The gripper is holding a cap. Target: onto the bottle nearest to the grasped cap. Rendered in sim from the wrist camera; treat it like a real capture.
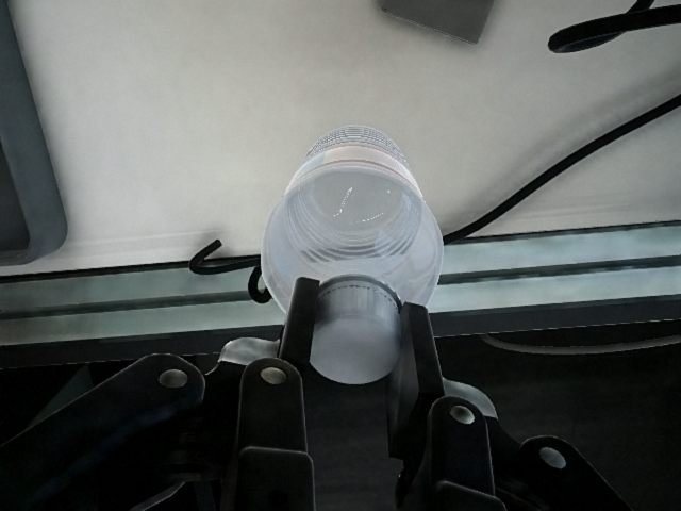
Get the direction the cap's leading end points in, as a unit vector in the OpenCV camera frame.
[0.05, -0.56, 0.83]

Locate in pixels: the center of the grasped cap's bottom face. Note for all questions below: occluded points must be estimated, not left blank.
[354, 311]

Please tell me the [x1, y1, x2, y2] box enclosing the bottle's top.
[311, 258, 388, 329]

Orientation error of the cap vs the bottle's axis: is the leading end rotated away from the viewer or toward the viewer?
Toward

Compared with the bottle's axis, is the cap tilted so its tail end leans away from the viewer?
Yes

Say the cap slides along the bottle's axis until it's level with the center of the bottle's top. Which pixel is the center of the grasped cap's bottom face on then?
[355, 294]

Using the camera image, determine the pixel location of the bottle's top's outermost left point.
[311, 293]

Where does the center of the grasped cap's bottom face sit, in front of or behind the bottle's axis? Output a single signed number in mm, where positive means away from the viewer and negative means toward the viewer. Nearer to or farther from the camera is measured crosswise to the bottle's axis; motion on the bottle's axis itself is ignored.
0

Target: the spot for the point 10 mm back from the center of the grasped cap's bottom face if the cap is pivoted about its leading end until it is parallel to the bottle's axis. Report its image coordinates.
[354, 327]

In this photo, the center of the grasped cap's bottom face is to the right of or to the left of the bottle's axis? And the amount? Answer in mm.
2 mm right

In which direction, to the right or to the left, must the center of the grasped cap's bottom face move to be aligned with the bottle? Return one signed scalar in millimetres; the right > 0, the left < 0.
-2

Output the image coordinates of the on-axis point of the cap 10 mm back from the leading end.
[353, 335]

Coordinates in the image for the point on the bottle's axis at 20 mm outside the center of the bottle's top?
[348, 323]

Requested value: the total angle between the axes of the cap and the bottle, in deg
15
